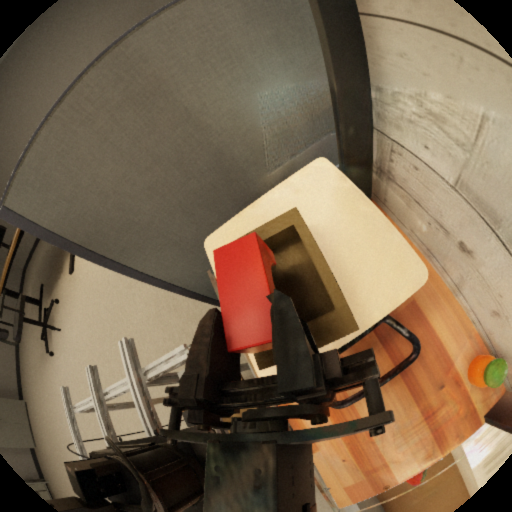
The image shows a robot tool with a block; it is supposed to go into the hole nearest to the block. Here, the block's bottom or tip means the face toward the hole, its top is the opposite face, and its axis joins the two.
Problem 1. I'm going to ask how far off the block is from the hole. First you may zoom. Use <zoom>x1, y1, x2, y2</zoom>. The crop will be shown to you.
<zoom>160, 150, 440, 430</zoom>
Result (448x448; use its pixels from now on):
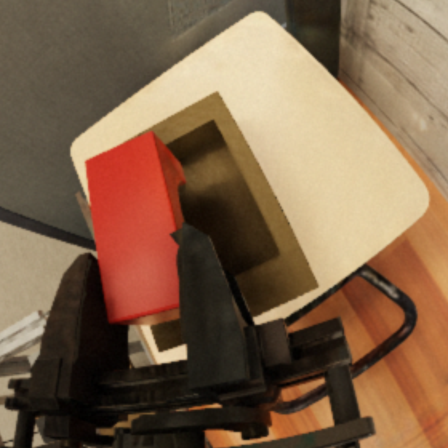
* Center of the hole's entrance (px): [209, 199]
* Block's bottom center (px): [166, 242]
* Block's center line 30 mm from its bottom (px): [130, 222]
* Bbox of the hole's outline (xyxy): [149, 118, 281, 290]
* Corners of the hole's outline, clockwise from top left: [149, 153], [213, 118], [281, 254], [201, 290]
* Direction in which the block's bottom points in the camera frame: [0.41, 0.39, 0.83]
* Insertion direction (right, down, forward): [0.40, 0.35, 0.85]
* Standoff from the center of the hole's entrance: 3.9 mm
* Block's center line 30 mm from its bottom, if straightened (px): [131, 226]
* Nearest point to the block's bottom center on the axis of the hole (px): [206, 196]
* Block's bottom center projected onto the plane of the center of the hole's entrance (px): [169, 244]
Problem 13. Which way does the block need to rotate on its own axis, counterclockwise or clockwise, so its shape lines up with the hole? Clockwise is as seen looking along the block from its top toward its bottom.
Counterclockwise
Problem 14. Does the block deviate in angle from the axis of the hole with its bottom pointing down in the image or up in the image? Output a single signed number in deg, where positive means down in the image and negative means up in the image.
3
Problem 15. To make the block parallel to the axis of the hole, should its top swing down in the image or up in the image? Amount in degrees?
Down, 3°
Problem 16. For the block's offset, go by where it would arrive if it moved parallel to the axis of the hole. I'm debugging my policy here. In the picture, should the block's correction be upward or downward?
Upward
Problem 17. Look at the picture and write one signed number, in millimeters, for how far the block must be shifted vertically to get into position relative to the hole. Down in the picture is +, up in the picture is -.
-16.7 mm
